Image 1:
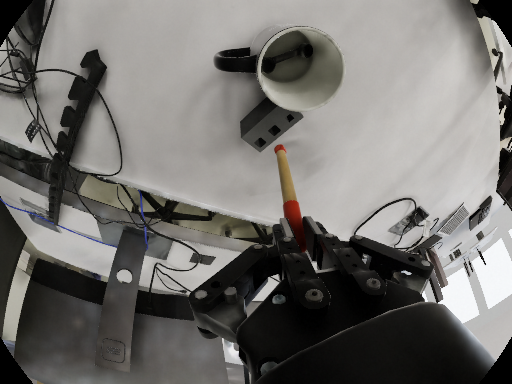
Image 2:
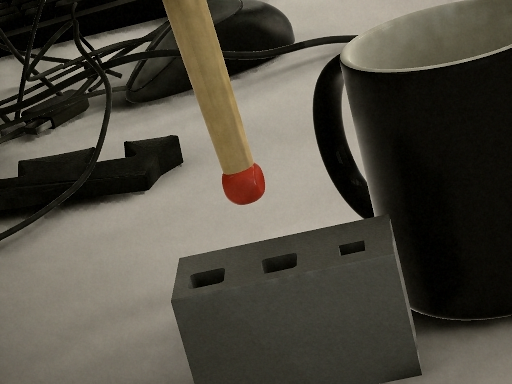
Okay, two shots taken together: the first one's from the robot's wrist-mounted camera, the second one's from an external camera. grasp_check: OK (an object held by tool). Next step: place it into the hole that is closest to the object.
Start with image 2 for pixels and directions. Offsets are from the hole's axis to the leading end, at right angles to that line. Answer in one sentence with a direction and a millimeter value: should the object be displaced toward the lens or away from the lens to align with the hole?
It should be displaced 6 mm away from the lens.
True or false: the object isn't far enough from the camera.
True
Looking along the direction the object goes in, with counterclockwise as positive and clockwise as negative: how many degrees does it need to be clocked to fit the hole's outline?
11°
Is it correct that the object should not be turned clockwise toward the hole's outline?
Yes
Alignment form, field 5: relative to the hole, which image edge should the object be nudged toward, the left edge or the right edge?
Right edge
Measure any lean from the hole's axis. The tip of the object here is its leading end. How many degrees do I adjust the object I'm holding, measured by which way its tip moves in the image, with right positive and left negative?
-3°
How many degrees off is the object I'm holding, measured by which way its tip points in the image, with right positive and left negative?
3°
